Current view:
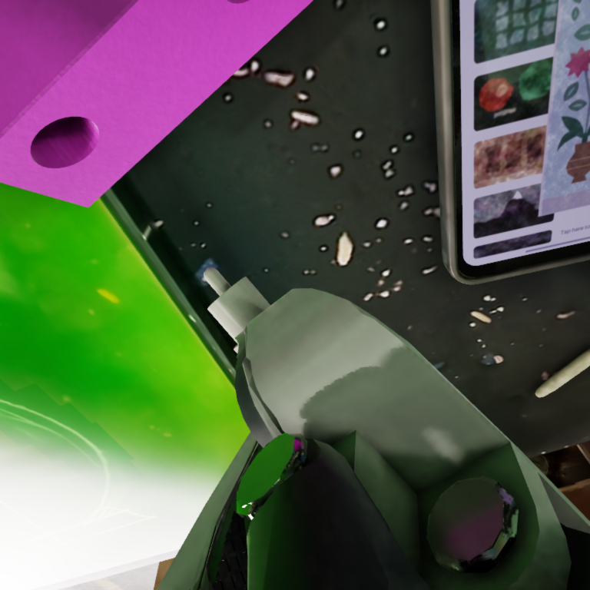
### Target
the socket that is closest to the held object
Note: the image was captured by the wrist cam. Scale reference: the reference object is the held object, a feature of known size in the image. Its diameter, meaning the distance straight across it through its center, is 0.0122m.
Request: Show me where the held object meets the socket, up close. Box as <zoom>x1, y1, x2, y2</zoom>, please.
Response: <zoom>0, 0, 310, 310</zoom>
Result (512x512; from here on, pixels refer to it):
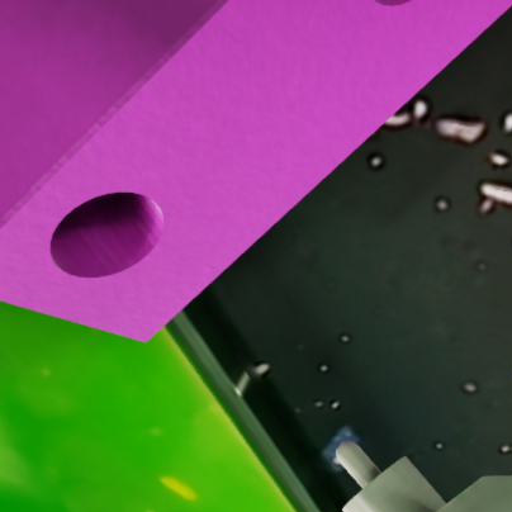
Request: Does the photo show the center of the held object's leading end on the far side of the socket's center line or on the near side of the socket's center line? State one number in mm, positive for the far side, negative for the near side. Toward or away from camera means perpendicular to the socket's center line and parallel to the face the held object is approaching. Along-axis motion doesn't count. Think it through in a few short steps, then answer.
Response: Leading end at (340, 444), socket at (109, 237)
Gap along the axis ≈ 34.6 mm
Pushed straight in, it lands at (177, 224)
Its miss has a component of 24.0 px to the far side
Scale that way ≈ 5.65 px/mm
Offset = 24.0 / 5.65 = 4.2 mm
Final answer: 4.2
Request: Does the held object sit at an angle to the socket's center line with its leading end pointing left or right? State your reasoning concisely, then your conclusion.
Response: Leading end at (340, 444)
10 mm back along its center line: (395, 508)
If it were straight, that would be at (390, 511)
The difference has a component of 6.7 px right
At about 8.56 px/mm, that's 6.7 / 8.56 = 0.8 mm
Its tail end leans asin(0.8 / 10) = 5° that way, so its leading end points left
Final answer: Left
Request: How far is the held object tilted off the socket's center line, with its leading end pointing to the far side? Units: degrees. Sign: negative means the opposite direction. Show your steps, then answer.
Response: Leading end at (340, 444)
10 mm back along its center line: (395, 508)
If it were straight, that would be at (390, 511)
The difference has a component of 1.9 px to the far side
At about 1.42 px/mm, that's 1.9 / 1.42 = 1.3 mm
Its tail end leans asin(1.3 / 10) = 7° that way, so its leading end points to the near side
Final answer: -7
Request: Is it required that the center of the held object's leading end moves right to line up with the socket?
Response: No
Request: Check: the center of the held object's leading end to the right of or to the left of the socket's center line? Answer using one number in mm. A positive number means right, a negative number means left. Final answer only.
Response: 7.3
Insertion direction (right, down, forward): [-0.60, -0.79, 0.11]
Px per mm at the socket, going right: 8.9
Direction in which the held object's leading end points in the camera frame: [-0.65, -0.76, -0.04]
